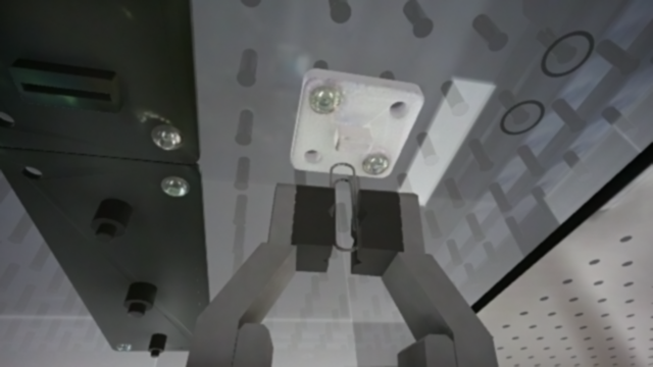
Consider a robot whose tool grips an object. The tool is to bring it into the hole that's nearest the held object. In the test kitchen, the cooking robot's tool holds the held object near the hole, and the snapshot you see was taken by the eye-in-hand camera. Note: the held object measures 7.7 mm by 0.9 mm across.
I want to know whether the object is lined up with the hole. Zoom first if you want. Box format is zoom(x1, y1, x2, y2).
zoom(260, 100, 410, 250)
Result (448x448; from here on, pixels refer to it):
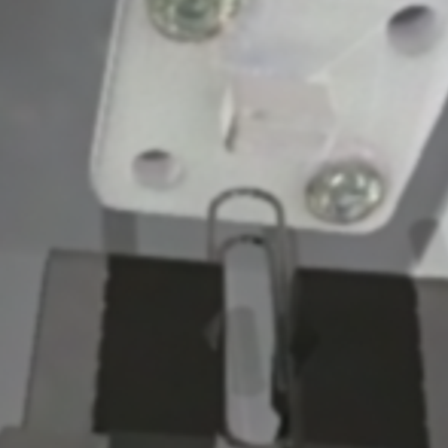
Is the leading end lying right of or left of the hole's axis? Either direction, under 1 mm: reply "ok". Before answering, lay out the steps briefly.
Leading end at [245, 189], hole at [282, 136]
Gap along the axis ≈ 12.7 mm
Pushed straight in, it lands at [234, 110]
Its miss has a component of 43.1 px left
Scale that way ≈ 8.95 px/mm
Offset = 43.1 / 8.95 = 4.8 mm
=> Left
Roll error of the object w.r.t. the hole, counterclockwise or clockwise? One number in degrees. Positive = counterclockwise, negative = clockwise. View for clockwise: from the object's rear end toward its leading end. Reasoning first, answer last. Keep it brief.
Across its leading end, its midline runs from [217, 189] to [273, 189]
Matched to the hole, that would run from [217, 184] to [272, 193]
So it's rolled about 12° counterclockwise
=> +12
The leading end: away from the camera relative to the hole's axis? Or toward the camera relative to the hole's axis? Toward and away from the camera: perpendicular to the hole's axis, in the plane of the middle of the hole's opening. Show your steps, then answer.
Leading end at [245, 189], hole at [282, 136]
Gap along the axis ≈ 12.7 mm
Pushed straight in, it lands at [234, 110]
Its miss has a component of 34.2 px toward the camera
Scale that way ≈ 6.82 px/mm
Offset = 34.2 / 6.82 = 5.0 mm
=> Toward
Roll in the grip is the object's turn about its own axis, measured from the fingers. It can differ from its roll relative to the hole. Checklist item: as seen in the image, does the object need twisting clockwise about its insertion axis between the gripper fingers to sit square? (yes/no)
Yes
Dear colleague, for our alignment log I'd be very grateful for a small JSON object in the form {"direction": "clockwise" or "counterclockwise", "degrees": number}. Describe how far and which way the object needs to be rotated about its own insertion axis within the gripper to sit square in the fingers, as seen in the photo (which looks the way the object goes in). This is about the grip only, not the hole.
{"direction": "clockwise", "degrees": 6}
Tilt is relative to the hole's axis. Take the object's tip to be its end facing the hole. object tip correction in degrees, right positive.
-4
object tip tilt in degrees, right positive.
4
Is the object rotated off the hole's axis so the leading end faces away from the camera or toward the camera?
Away
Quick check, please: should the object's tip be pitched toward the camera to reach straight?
Yes
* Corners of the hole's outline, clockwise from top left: [243, 124], [326, 133], [320, 148], [238, 139]
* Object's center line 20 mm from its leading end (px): [249, 324]
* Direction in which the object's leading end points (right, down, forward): [0.02, -0.64, 0.77]
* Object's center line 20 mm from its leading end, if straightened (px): [267, 342]
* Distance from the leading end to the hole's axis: 6.9 mm
